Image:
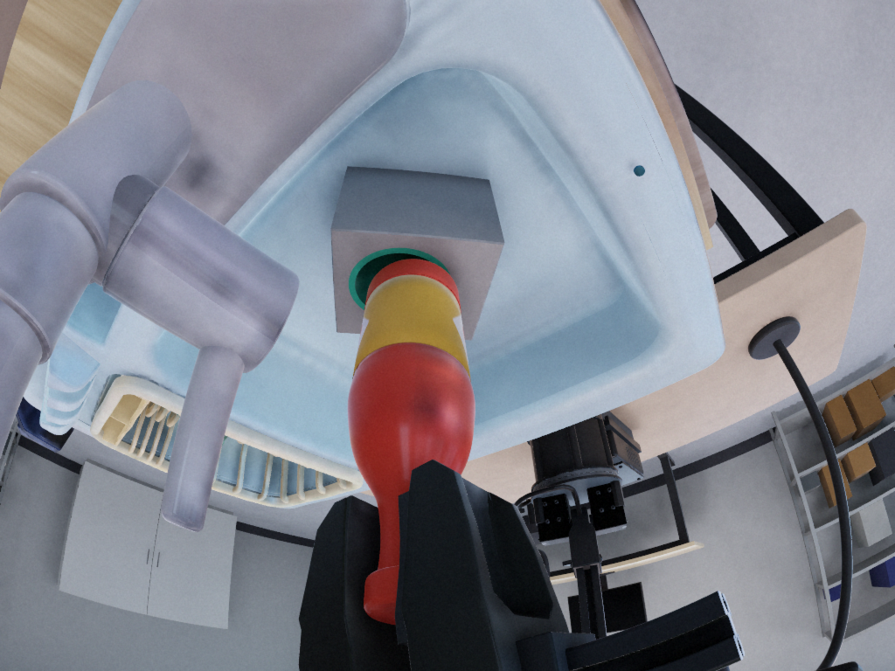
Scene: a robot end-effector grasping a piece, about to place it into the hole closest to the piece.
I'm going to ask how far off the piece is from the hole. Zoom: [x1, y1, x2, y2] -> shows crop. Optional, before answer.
[150, 120, 580, 550]
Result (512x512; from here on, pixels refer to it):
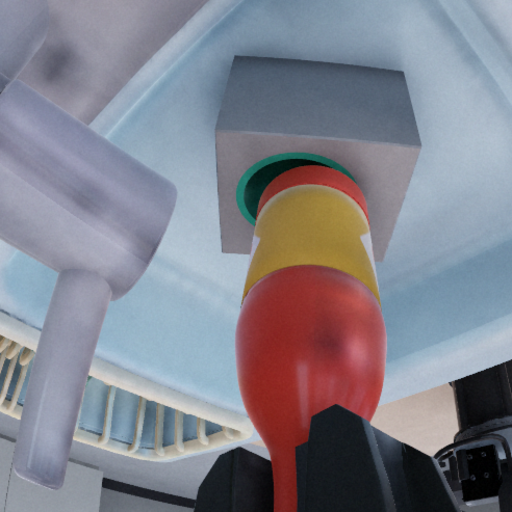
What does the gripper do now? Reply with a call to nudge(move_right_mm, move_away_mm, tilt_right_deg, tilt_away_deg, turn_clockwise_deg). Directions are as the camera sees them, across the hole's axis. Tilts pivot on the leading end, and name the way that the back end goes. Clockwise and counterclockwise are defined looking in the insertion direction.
nudge(-4.7, 0.3, 1, 15, 0)
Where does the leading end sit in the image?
(312, 211)
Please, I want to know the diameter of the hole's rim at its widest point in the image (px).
108 px
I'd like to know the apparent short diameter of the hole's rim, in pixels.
76 px
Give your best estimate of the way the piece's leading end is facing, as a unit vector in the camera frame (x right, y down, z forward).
[-0.06, -0.60, 0.80]
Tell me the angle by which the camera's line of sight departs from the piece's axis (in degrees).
31°
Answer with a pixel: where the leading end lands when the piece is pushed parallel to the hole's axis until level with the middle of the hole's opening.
(312, 199)
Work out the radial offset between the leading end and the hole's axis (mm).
5 mm
